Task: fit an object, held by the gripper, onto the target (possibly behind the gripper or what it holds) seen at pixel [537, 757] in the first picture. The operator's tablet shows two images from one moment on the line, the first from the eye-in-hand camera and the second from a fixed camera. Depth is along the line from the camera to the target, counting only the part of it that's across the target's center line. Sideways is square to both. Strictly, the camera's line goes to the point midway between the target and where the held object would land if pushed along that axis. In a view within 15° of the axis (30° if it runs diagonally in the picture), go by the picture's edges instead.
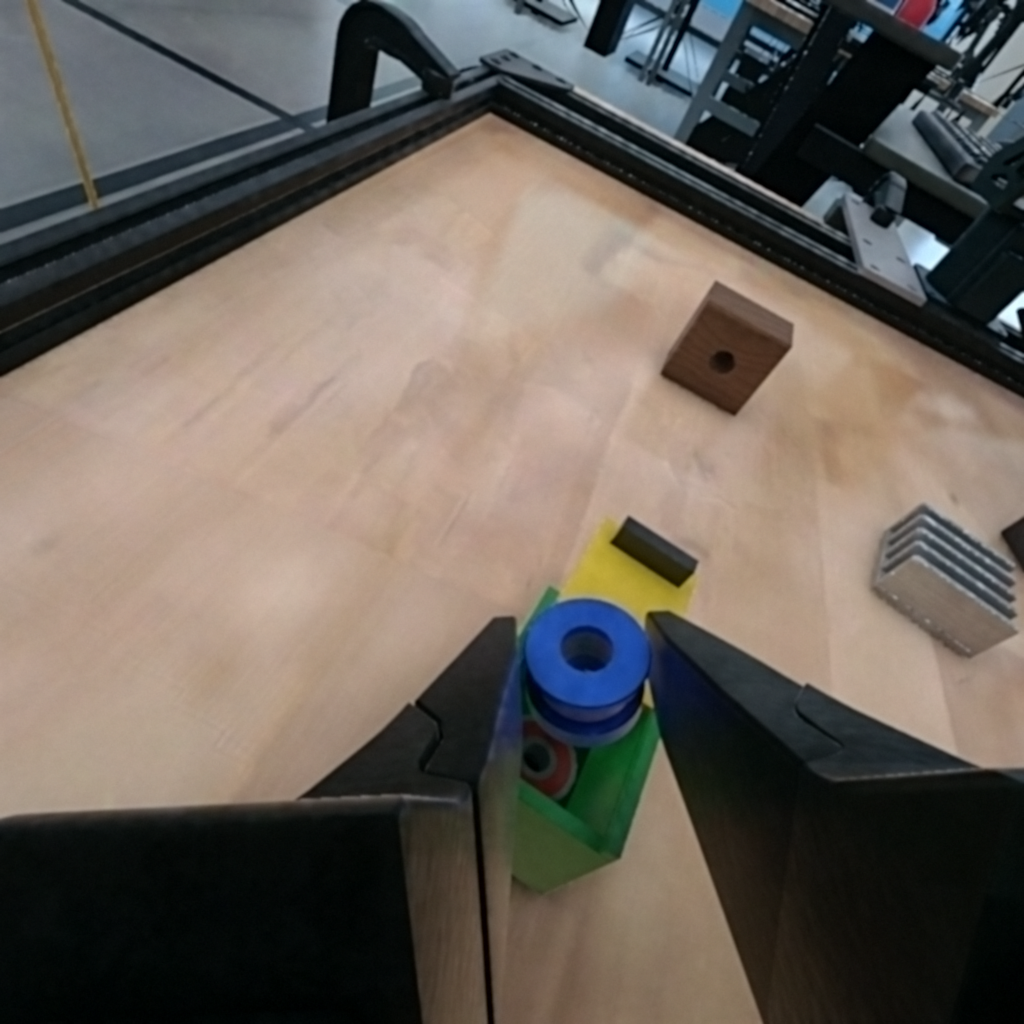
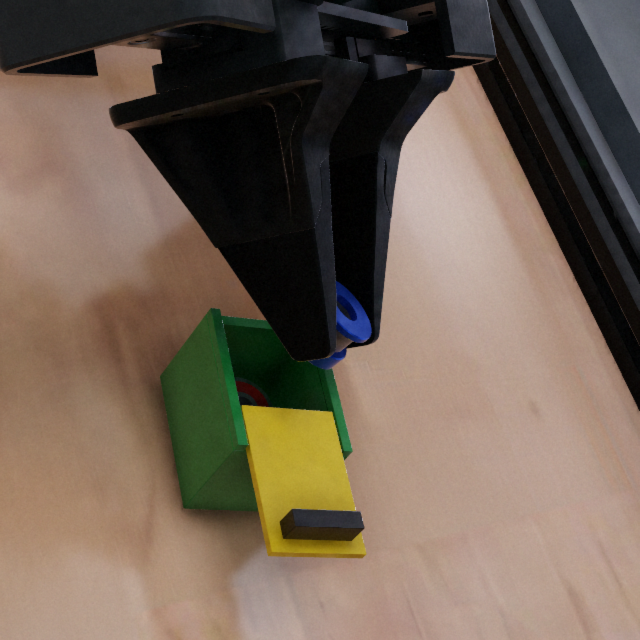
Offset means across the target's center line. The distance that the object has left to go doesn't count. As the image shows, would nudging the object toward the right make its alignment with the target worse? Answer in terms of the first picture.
No
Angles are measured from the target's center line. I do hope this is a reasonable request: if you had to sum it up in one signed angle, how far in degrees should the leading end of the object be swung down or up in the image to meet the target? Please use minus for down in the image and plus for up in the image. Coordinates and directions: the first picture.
+3°
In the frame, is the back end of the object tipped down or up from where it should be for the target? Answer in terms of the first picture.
up
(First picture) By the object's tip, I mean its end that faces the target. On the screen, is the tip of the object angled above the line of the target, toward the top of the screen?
No
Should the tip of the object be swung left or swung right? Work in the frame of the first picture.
It should be swung left.
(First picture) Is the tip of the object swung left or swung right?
It's swung right.
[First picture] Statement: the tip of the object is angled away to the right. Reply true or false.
true
